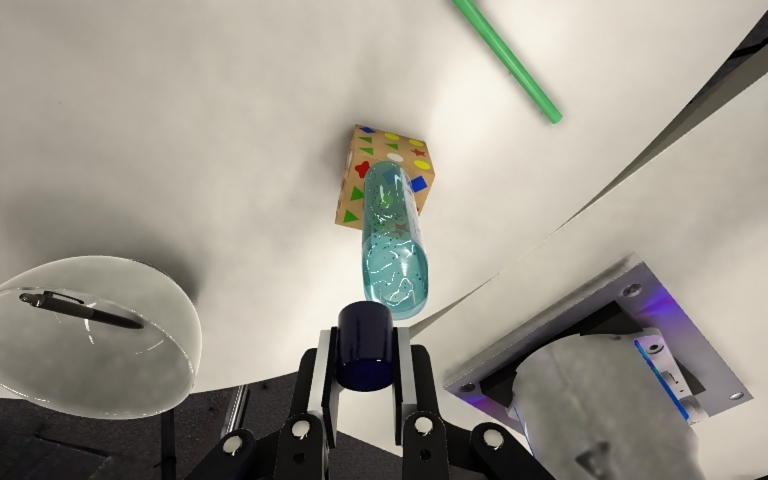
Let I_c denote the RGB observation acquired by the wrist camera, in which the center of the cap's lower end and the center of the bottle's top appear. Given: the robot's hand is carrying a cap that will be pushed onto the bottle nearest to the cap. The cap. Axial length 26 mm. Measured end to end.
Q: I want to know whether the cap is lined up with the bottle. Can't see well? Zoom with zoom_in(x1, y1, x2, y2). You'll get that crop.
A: zoom_in(290, 240, 440, 390)
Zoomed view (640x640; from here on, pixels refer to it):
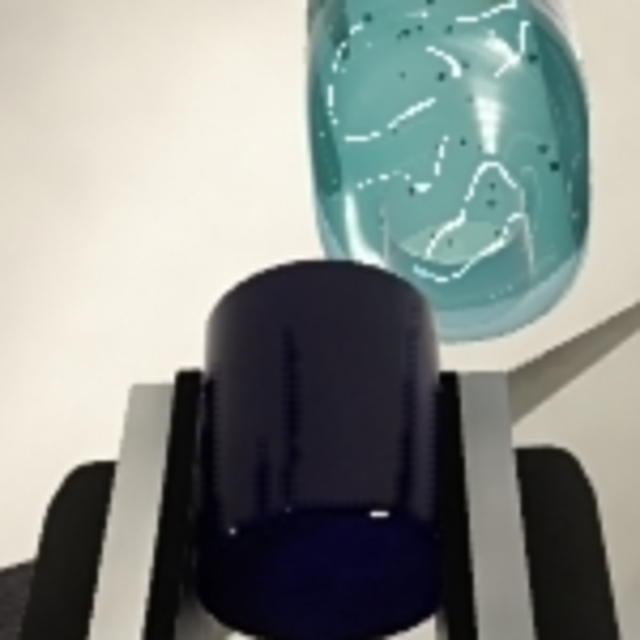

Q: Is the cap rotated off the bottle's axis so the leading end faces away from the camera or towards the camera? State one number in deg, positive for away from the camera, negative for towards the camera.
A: -5

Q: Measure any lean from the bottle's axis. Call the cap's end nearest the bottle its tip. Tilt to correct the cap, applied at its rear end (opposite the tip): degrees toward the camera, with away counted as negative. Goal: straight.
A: 5°

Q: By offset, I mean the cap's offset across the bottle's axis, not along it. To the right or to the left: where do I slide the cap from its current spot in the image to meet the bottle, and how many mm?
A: To the right, 13.5 mm

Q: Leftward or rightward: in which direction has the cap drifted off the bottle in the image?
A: Leftward

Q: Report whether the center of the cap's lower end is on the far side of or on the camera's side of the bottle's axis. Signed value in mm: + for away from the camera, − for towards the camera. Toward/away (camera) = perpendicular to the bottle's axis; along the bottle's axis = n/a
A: -0.7

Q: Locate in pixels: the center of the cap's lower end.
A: [321, 332]

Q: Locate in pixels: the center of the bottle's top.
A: [450, 208]

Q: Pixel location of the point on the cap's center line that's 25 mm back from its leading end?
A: [328, 569]

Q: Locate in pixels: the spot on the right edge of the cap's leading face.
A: [437, 324]

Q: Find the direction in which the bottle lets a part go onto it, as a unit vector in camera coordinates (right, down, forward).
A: [-0.04, -0.58, 0.81]

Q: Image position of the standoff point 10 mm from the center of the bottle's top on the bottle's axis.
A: [456, 276]

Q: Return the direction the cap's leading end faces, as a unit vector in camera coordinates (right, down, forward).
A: [-0.06, -0.65, 0.76]

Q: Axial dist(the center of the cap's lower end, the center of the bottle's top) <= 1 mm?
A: No

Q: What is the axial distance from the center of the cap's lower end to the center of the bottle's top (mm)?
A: 17.3 mm

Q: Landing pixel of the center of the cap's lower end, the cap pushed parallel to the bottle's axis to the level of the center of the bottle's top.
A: [321, 209]
